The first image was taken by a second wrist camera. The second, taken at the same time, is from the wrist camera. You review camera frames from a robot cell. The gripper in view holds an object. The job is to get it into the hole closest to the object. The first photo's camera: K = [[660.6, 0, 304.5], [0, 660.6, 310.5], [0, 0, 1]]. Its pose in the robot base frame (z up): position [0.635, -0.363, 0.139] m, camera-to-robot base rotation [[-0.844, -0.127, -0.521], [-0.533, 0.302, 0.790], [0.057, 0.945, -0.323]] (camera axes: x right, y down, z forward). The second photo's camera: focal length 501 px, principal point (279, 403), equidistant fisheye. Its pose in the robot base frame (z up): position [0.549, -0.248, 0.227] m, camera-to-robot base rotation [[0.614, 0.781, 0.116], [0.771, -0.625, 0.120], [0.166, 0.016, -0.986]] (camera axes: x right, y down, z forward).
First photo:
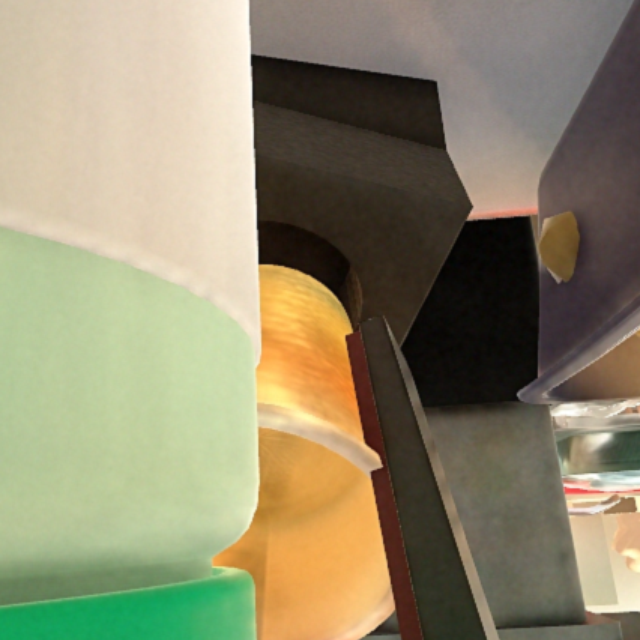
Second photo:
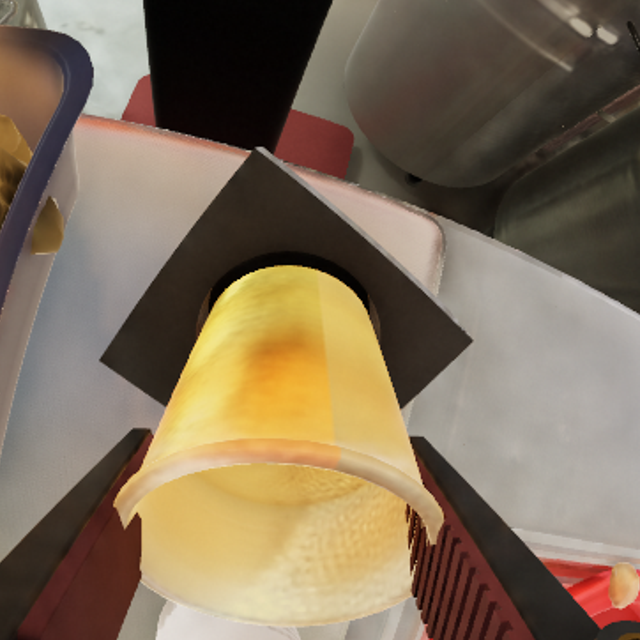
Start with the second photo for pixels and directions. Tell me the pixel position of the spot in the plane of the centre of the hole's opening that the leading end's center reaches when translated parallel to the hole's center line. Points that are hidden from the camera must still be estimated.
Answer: (289, 326)

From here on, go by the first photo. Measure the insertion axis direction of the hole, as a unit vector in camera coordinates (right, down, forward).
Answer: [-0.05, -0.64, 0.77]

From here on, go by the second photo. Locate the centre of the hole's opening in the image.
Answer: (288, 342)

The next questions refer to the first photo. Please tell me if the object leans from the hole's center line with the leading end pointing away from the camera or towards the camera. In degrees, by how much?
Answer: away, 12°

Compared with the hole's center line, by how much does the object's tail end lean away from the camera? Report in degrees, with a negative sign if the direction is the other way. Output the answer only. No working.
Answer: -12

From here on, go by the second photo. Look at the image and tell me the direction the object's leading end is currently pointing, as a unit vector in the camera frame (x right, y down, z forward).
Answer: [0.05, -0.67, 0.74]

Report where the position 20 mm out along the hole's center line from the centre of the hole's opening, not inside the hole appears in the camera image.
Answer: (287, 372)

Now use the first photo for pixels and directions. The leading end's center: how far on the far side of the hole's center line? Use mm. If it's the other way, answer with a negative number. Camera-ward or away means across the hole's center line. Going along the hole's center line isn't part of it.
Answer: 5

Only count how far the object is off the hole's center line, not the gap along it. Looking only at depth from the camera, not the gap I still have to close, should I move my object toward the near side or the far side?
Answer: Toward the near side.

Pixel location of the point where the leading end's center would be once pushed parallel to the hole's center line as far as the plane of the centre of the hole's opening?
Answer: (265, 322)

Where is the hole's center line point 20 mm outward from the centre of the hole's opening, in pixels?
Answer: (259, 361)

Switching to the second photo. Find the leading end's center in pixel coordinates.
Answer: (289, 335)

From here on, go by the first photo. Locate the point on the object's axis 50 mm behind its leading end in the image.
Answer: (249, 470)

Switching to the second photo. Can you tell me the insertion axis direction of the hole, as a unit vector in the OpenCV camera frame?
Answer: [0.03, -0.50, 0.86]

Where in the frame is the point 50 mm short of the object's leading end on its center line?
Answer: (281, 474)

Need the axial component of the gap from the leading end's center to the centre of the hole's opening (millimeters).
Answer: 7 mm

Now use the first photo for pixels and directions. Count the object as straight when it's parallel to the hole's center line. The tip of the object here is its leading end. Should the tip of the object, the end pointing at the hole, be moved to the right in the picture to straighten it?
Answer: No

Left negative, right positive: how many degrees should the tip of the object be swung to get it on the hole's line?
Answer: -4°

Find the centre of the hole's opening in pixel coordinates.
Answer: (259, 308)

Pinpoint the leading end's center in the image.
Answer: (266, 340)

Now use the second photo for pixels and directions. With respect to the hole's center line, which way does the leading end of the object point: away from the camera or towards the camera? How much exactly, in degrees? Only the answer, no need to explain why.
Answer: towards, 12°

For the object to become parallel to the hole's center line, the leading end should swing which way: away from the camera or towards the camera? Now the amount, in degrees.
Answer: away, 12°

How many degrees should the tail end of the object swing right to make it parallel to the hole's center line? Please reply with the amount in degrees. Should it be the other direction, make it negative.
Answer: 1
